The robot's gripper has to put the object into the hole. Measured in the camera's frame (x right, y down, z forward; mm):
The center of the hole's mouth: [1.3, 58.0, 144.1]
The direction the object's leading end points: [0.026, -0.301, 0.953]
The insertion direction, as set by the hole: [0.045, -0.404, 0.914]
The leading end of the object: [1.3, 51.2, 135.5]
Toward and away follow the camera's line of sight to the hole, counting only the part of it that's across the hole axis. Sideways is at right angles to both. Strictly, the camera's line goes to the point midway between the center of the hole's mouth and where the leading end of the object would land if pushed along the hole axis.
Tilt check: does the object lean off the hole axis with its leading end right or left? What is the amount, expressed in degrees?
left, 1°
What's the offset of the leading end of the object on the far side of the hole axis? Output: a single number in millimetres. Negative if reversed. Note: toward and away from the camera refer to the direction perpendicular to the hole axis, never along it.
-9.7
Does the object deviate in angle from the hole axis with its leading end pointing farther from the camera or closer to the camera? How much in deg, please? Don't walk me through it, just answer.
farther, 6°
